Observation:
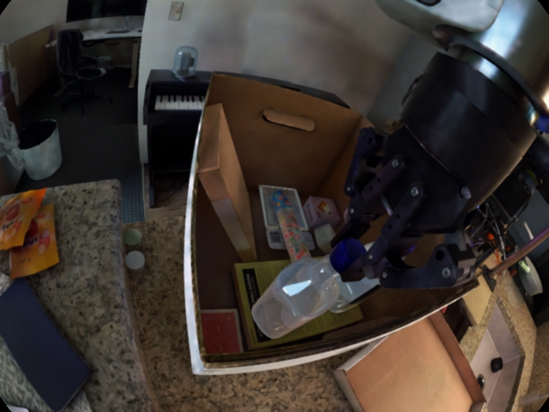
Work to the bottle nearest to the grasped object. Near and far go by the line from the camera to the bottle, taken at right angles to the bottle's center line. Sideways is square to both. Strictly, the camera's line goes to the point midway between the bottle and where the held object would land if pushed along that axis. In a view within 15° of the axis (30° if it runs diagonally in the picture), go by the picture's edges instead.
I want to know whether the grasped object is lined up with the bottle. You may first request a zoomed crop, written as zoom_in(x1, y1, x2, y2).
zoom_in(280, 220, 380, 320)
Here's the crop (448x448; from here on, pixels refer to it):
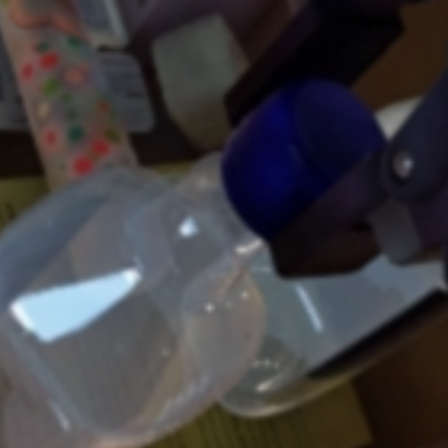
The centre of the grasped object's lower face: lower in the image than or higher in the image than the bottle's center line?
lower
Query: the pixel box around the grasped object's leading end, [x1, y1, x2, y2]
[217, 130, 325, 254]
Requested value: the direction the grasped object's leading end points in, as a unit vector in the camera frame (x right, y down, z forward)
[-0.44, 0.63, 0.64]
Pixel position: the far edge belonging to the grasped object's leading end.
[303, 160]
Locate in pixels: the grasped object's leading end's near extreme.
[240, 223]
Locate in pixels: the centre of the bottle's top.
[239, 199]
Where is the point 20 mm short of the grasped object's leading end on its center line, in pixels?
[338, 140]
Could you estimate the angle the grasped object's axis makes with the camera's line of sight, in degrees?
52°
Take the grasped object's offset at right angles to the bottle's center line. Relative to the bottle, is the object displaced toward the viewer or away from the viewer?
Away from the viewer
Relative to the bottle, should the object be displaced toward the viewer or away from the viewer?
Toward the viewer
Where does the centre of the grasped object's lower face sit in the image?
[273, 190]
